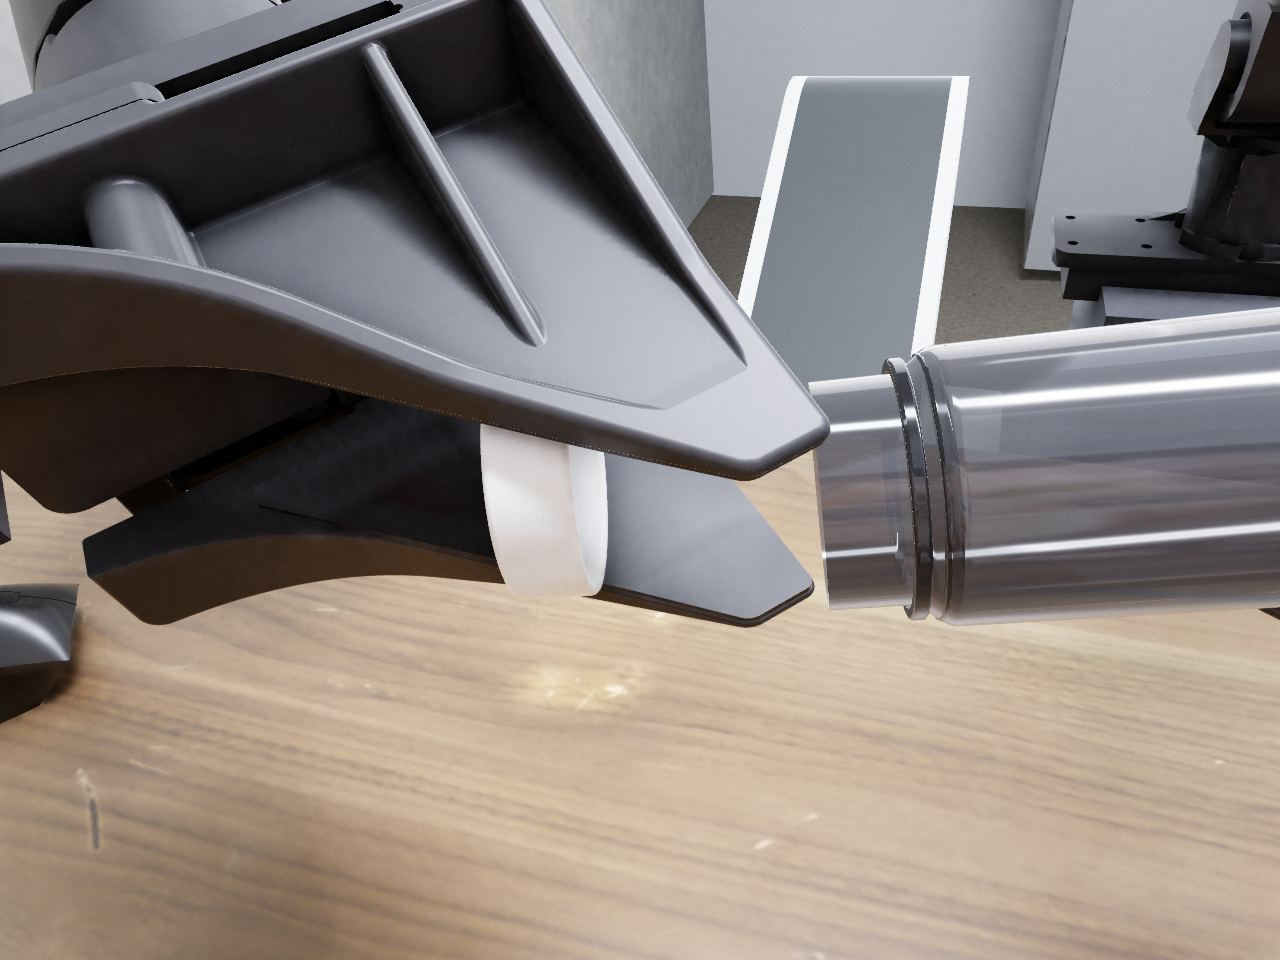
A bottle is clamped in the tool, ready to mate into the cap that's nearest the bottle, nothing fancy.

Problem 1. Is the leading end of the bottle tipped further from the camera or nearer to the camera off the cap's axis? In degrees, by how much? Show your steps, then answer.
Leading end at (818,495)
50 mm back along its center line: (1229,461)
If it were straight, that would be at (1213,465)
The difference has a component of 17.3 px nearer to the camera
At about 4.29 px/mm, that's 17.3 / 4.29 = 4.0 mm
Its back end leans asin(4.0 / 50) = 5° that way, so its leading end points further from the camera
So: Further, 5°

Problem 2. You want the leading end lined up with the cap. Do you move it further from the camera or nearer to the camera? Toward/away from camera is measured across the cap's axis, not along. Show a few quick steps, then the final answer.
Leading end at (818,495), cap at (589,468)
Gap along the axis ≈ 31.0 mm
Pushed straight in, it lands at (587,513)
Its miss has a component of 5.1 px nearer to the camera
Scale that way ≈ 1.06 px/mm
Offset = 5.1 / 1.06 = 4.8 mm
So: Further
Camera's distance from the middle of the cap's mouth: 13.0 cm
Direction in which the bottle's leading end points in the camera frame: [-0.98, 0.09, 0.17]
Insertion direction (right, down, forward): [-0.99, 0.08, 0.09]
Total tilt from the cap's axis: 5°
